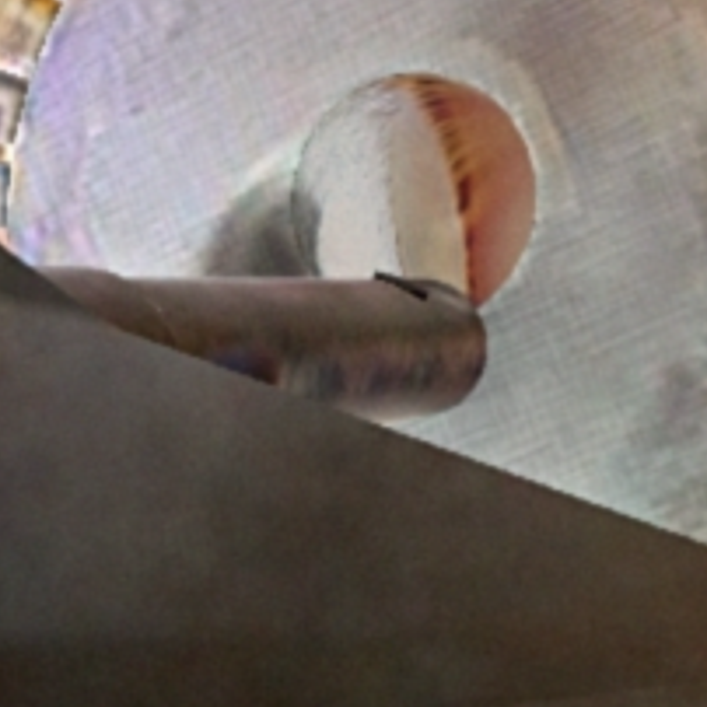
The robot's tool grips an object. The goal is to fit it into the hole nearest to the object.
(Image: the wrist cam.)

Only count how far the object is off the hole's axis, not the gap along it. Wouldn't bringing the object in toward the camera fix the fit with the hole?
No
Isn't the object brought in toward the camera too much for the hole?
Yes
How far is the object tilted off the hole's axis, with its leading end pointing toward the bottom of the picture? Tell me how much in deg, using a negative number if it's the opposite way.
-5
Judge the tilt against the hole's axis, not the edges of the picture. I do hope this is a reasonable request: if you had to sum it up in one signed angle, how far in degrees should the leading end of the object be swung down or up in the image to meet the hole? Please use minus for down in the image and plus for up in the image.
-5°
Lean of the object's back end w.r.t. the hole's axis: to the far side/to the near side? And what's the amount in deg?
Near side, 2°
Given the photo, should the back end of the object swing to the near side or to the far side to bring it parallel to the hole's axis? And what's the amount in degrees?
Far side, 2°
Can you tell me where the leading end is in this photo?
[424, 346]
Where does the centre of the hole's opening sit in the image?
[411, 200]
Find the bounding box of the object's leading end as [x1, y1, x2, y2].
[360, 278, 488, 415]
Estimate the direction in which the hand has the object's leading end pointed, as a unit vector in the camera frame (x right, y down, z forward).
[0.28, 0.01, 0.96]
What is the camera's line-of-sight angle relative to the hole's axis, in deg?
22°
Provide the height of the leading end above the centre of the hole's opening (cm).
0.29 cm
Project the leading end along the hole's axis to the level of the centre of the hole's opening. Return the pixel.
[433, 348]
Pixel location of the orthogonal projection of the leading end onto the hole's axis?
[401, 196]
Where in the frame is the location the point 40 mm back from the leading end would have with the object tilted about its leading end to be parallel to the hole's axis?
[253, 320]
